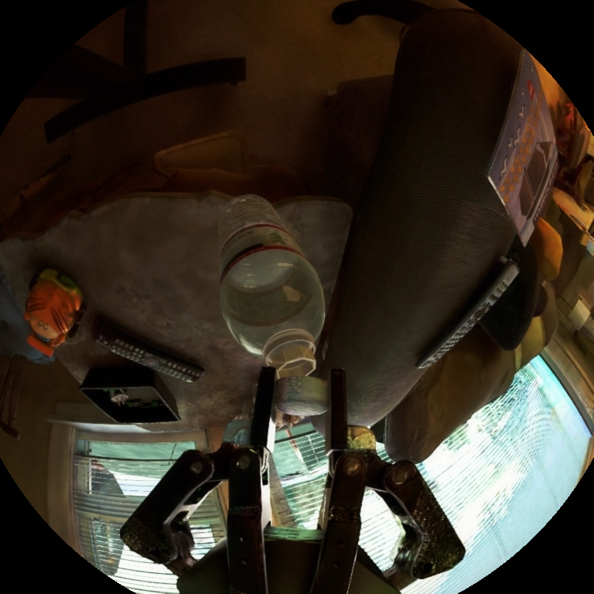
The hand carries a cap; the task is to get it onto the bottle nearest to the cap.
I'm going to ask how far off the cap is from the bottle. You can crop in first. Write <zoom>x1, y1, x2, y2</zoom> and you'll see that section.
<zoom>240, 340, 340, 440</zoom>
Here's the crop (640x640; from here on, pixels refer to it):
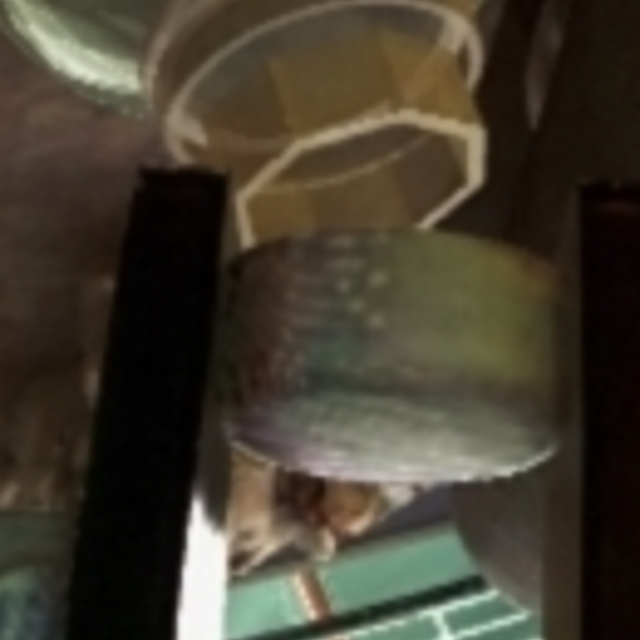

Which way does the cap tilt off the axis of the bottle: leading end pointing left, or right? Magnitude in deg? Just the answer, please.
20 deg right

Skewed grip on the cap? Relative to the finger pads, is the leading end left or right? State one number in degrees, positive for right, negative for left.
0

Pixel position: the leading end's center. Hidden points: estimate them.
[395, 301]

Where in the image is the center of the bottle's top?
[359, 194]

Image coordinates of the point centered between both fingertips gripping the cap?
[398, 227]

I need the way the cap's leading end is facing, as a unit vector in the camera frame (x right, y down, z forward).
[0.05, -0.71, 0.70]

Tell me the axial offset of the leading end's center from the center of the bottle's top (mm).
9.0

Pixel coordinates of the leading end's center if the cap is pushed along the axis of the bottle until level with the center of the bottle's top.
[359, 200]
